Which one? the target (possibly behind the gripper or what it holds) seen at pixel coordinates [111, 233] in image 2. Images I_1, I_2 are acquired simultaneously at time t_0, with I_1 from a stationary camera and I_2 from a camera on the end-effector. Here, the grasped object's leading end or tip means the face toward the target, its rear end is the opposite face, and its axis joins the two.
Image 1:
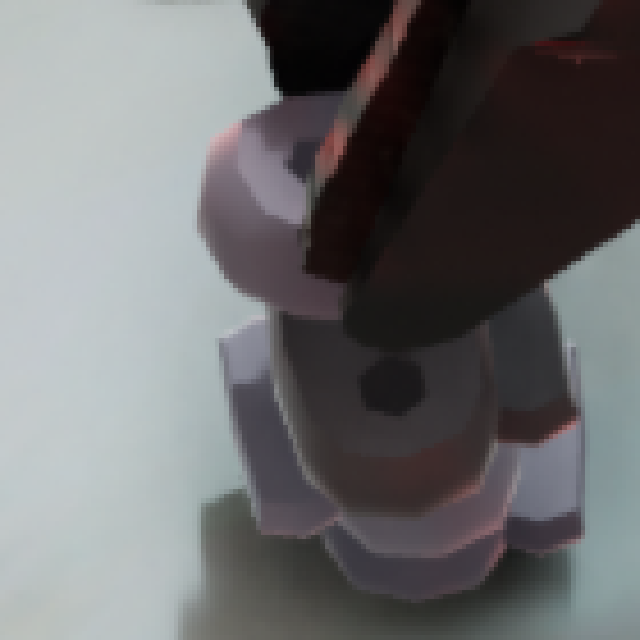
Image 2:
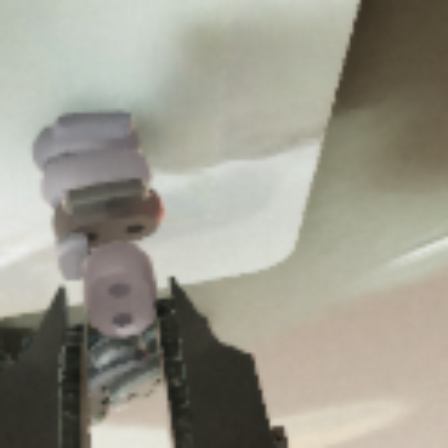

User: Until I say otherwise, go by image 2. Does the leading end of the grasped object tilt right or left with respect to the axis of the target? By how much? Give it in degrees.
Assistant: right, 5 deg
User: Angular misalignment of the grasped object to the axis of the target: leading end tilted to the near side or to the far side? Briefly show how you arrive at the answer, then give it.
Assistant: If it were straight, the grasped object would be seen about 67° from end-on
It's seen about 51° from end-on
Its rear end leans 67 - 51 = 16° to the near side, so its leading end points to the far side
Answer: far side
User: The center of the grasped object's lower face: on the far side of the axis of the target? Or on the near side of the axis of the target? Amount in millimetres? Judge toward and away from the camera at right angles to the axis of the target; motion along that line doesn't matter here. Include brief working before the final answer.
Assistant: Image 2: leading end at [118, 275], target at [111, 233]
Image 1: leading end at [370, 246], target at [378, 327]
Let g be the gap along the axis, d the offset away from image 2's camera, and s the offset to the right in image 2
s ≈ -0.2 mm
In image 2 it looks 8.0 mm out along the axis: 0.91 g + 0.42 d = 8.0
In image 1 it looks -0.1 mm across the axis (right is positive): -0.98 d + 0.18 s = -0.1
Solving: g = 8.8 mm, d = 0.1 mm
Answer: far side, 0.1 mm
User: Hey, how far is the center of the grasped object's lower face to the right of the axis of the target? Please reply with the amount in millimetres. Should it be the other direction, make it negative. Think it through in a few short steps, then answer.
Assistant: Leading end at [118, 275], target at [111, 233]
Gap along the axis ≈ 8.8 mm
Pushed straight on, it lands at [110, 233]
Its miss has a component of 0.9 px left
Scale that way ≈ 5.15 px/mm
Offset = 0.9 / 5.15 = 0.2 mm
Answer: -0.2
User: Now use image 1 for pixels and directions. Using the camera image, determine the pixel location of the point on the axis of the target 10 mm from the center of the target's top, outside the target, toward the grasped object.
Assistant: [371, 237]
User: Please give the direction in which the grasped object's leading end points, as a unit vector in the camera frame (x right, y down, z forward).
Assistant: [-0.16, 0.60, 0.79]
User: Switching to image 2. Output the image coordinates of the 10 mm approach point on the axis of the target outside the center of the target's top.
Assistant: [120, 280]
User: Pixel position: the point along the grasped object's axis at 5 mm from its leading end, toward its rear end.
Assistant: [120, 296]
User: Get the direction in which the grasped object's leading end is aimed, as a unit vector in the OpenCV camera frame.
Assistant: [-0.08, -0.66, 0.74]
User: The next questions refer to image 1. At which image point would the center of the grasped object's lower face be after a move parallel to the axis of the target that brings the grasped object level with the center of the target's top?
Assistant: [377, 325]
